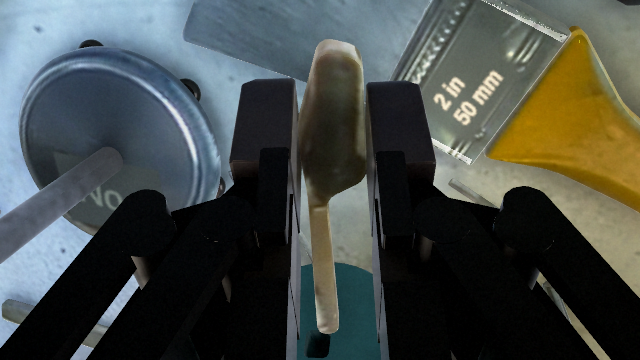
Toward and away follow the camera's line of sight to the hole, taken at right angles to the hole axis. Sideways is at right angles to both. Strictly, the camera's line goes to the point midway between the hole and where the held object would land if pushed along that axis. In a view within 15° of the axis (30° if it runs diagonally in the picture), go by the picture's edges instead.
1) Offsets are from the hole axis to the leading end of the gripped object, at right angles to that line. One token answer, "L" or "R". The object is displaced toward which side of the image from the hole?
R

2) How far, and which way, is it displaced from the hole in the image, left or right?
4.6 mm right

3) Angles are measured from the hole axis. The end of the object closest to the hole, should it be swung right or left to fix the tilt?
It should be swung right.

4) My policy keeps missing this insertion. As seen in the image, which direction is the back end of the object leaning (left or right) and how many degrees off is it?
Right, 15 degrees

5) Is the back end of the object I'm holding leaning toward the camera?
No.

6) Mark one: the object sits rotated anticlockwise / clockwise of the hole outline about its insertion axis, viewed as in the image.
anticlockwise

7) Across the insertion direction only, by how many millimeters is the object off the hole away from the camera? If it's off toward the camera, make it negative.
-12.4 mm
